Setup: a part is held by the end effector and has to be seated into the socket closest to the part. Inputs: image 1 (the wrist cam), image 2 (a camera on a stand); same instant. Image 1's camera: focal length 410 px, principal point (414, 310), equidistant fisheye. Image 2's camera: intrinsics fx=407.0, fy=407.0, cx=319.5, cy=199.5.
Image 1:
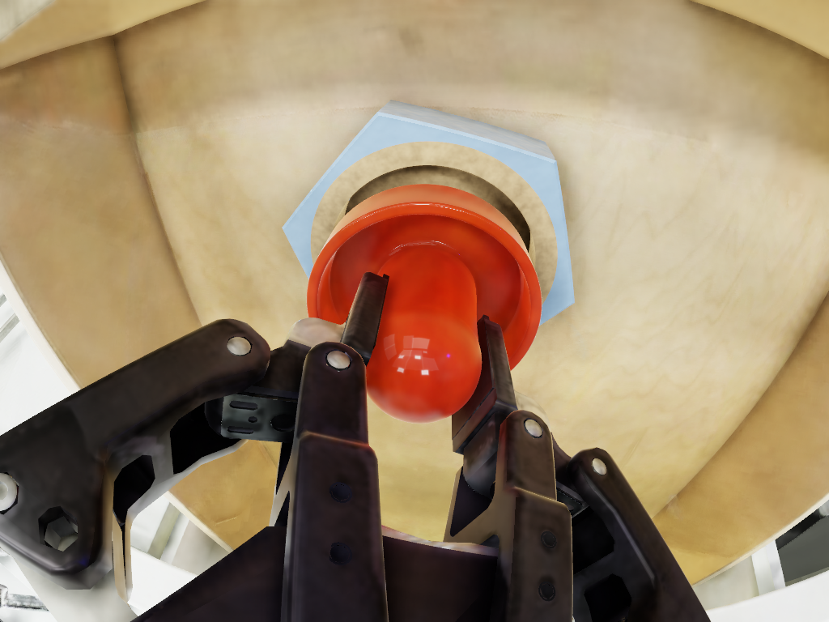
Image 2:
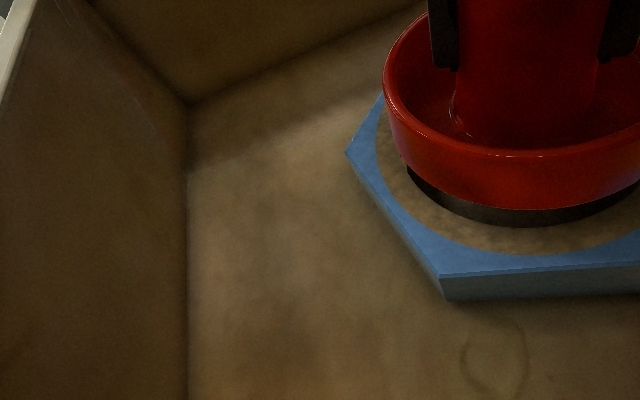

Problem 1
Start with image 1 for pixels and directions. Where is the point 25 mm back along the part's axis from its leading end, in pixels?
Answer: (422, 328)
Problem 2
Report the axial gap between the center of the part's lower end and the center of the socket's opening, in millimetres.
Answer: 9.6 mm
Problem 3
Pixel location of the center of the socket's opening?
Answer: (431, 264)
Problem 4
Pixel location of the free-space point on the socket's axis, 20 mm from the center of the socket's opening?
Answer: (425, 297)
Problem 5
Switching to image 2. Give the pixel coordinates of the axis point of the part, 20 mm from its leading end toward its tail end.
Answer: (524, 49)
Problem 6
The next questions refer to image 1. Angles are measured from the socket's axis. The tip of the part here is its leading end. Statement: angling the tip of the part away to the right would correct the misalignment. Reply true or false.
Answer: true
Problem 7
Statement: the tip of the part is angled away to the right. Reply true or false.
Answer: false
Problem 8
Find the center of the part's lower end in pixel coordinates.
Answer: (425, 286)
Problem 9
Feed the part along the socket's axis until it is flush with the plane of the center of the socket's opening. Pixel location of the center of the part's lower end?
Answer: (428, 271)
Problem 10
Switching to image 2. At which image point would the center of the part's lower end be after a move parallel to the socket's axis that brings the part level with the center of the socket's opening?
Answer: (517, 128)
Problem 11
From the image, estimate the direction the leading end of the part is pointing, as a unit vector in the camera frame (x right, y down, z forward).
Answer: [0.30, 0.58, 0.76]
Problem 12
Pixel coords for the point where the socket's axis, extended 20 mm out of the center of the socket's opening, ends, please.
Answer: (519, 74)
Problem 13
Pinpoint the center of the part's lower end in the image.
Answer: (518, 107)
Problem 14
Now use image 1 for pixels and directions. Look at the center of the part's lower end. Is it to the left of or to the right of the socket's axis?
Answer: Left
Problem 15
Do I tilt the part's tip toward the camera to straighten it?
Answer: Yes.
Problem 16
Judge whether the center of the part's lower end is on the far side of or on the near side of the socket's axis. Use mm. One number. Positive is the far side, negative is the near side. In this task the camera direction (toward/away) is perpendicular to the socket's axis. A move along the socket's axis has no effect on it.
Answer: 3.2
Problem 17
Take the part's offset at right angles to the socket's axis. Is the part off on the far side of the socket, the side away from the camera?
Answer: Yes
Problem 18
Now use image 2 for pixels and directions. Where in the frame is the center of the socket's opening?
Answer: (516, 119)
